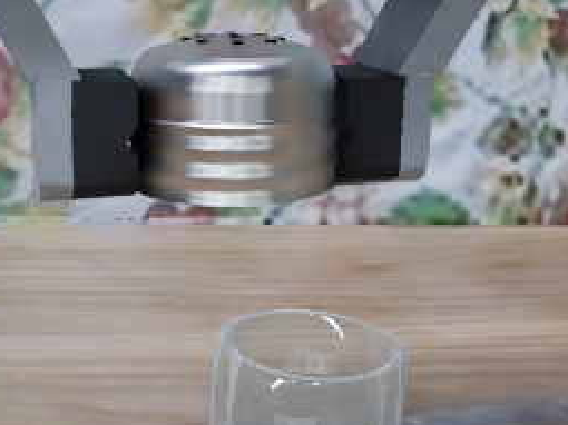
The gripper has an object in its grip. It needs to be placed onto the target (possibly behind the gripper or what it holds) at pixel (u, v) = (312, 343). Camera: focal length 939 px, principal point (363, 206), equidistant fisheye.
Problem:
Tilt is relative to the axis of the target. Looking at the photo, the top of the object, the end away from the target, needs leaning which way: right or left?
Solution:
right

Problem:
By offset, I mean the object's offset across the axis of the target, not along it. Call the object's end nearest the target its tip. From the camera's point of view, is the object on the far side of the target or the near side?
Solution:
The far side

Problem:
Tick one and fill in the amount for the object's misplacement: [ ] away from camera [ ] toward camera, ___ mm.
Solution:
Away from camera, 7.8 mm

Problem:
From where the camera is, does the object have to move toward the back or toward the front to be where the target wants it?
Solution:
front

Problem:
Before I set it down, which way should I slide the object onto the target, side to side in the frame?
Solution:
Right
